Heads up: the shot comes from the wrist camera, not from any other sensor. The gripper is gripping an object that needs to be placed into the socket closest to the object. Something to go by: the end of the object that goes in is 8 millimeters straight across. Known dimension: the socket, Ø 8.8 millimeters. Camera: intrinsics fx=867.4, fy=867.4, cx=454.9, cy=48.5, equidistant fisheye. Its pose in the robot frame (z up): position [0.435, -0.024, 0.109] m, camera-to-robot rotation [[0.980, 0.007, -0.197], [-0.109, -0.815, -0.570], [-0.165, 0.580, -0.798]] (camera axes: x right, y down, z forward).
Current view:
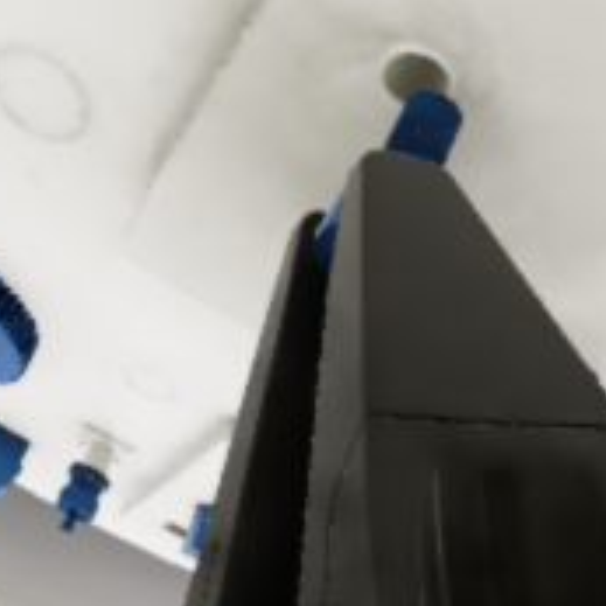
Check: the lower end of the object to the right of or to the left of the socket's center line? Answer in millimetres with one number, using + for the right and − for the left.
3.5
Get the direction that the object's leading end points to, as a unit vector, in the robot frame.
[0.09, -0.04, -1.00]
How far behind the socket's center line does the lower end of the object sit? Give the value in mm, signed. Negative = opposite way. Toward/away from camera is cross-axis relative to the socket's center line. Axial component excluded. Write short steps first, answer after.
Leading end at (433, 113), socket at (415, 81)
Gap along the axis ≈ 1.4 mm
Pushed straight in, it lands at (435, 107)
Its miss has a component of 18.9 px away from the viewer
Scale that way ≈ 5.66 px/mm
Offset = 18.9 / 5.66 = 3.3 mm
Answer: 3.3
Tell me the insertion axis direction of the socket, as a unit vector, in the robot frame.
[0.00, 0.00, -1.00]
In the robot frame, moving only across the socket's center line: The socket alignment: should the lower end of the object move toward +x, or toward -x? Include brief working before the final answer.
Move to the right ≈ -3.5 mm, along [0.94, -0.35, 0.00]
Move away from the viewer ≈ -3.3 mm, along [-0.35, -0.94, 0.00]
x: -3.5 × 0.94 + -3.3 × -0.35 = -2.1 mm
Answer: -x
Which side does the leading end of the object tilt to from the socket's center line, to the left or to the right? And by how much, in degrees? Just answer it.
Right, 6°
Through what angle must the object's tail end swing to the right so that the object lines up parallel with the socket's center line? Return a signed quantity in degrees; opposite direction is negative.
6
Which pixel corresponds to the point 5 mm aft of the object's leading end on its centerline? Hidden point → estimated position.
(422, 136)
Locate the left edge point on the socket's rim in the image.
(383, 71)
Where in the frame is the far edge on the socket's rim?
(408, 105)
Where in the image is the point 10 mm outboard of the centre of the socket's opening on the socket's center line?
(399, 130)
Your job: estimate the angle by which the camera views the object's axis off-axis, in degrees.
41°
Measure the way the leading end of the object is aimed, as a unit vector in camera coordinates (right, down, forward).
[0.25, -0.54, 0.80]
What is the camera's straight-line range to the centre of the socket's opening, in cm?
11.5 cm
